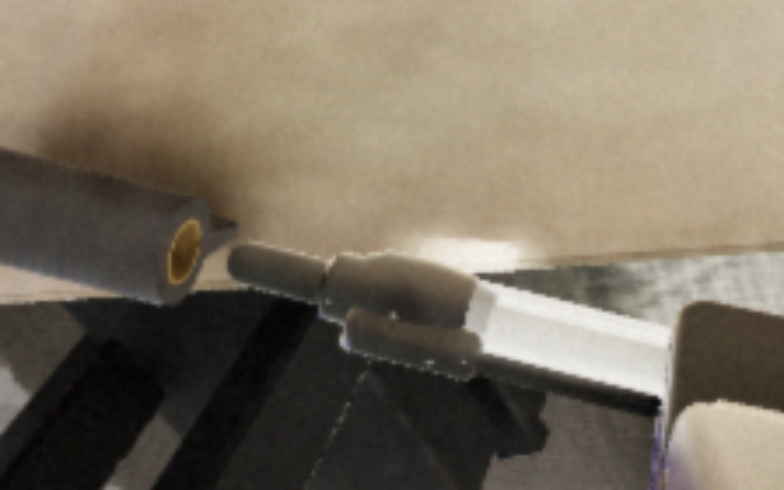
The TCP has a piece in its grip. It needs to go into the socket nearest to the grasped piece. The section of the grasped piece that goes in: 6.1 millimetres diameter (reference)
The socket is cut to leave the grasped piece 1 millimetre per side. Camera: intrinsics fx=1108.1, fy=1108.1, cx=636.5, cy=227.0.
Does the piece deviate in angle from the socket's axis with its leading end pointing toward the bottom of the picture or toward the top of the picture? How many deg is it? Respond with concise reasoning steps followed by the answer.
Leading end at (232, 259)
50 mm back along its center line: (595, 350)
If it were straight, that would be at (595, 350)
The difference has a component of 0.0 px toward the top of the picture
At about 7.55 px/mm, that's 0.0 / 7.55 = 0.0 mm
Its rear end leans asin(0.0 / 50) = 0° that way
Final answer: 0 degrees
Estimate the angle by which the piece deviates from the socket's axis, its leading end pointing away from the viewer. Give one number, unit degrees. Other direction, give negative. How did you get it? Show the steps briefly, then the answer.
If it were straight, the piece would be seen about 70° from end-on
It's seen about 71° from end-on
Its rear end leans 71 - 70 = 1° away from the viewer, so its leading end points toward the viewer
Final answer: -1
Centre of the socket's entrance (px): (184, 251)
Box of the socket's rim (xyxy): [169, 222, 199, 281]
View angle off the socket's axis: 68 degrees
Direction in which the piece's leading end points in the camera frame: [-0.97, -0.24, 0.01]
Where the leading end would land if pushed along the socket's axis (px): (178, 245)
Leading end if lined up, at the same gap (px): (238, 265)
